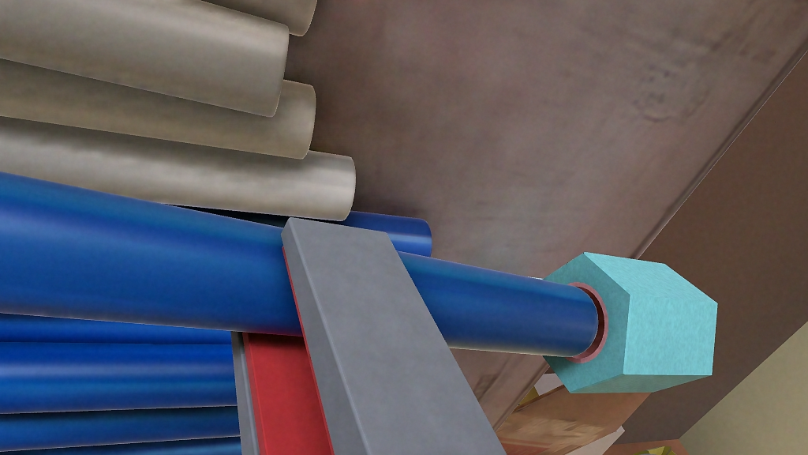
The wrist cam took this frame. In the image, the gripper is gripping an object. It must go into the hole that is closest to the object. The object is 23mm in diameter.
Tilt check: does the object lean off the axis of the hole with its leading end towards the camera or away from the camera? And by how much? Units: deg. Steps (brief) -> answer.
If it were straight, the object would be seen about 46° from end-on
It's seen about 38° from end-on
Its back end leans 46 - 38 = 8° towards the camera, so its leading end points away from the camera
Final answer: Away, 8 degrees

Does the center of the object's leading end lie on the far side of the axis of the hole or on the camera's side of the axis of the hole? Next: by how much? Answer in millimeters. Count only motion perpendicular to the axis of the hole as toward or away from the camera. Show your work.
Leading end at [568, 320], hole at [576, 321]
Gap along the axis ≈ 5.1 mm
Pushed straight in, it lands at [580, 321]
Its miss has a component of 4.0 px towards the camera
Scale that way ≈ 2.26 px/mm
Offset = 4.0 / 2.26 = 1.8 mm
Final answer: Camera's side, 1.8 mm

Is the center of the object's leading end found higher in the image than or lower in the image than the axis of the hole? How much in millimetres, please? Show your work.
Leading end at [568, 320], hole at [576, 321]
Gap along the axis ≈ 5.1 mm
Pushed straight in, it lands at [580, 321]
Its miss has a component of 0.5 px up in the image
Scale that way ≈ 3.04 px/mm
Offset = 0.5 / 3.04 = 0.2 mm
Final answer: Higher, 0.2 mm

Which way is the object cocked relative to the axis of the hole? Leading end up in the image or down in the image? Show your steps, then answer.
Leading end at [568, 320]
50 mm back along its center line: [450, 304]
If it were straight, that would be at [435, 311]
The difference has a component of 8.2 px up in the image
At about 3.63 px/mm, that's 8.2 / 3.63 = 2.3 mm
Its back end leans asin(2.3 / 50) = 3° that way, so its leading end points down in the image
Final answer: Down

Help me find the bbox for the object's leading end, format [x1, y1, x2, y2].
[540, 286, 599, 357]

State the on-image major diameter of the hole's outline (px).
72 px

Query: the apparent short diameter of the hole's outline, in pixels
53 px

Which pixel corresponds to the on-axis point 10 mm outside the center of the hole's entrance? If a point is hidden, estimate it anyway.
[553, 320]

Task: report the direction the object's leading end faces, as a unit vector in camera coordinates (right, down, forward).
[0.83, 0.19, 0.53]

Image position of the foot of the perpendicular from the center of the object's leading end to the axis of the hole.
[564, 321]
